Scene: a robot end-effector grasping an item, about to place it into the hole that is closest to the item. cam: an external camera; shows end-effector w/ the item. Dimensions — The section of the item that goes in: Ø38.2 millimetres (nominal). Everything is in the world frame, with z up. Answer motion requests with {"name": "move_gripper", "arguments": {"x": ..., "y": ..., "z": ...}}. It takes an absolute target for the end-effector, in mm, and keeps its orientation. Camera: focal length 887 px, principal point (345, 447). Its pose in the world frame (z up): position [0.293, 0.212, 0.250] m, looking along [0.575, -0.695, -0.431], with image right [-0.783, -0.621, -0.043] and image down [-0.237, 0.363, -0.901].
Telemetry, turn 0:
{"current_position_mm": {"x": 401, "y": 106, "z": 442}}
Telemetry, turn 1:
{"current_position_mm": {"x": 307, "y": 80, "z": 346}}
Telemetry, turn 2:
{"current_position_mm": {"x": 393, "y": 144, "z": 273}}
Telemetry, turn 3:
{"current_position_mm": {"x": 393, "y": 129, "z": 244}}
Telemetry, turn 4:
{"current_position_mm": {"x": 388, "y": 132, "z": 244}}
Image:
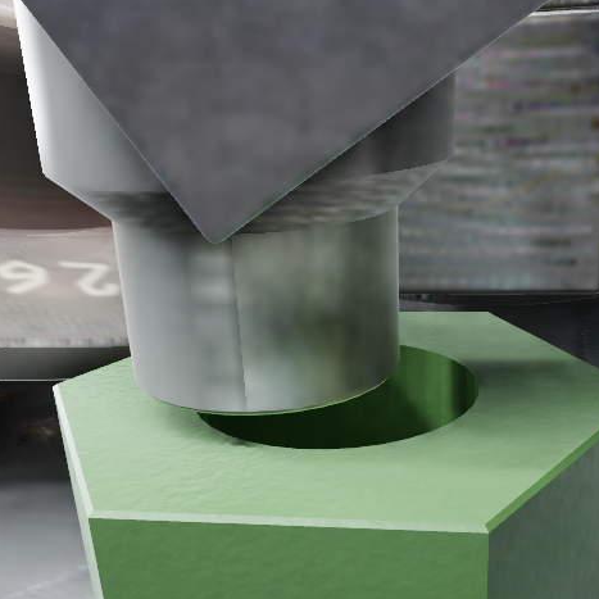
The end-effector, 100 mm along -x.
{"name": "move_gripper", "arguments": {"x": 288, "y": 132, "z": 244}}
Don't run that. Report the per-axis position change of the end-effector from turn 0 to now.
{"x": -13, "y": 26, "z": -198}
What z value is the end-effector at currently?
244
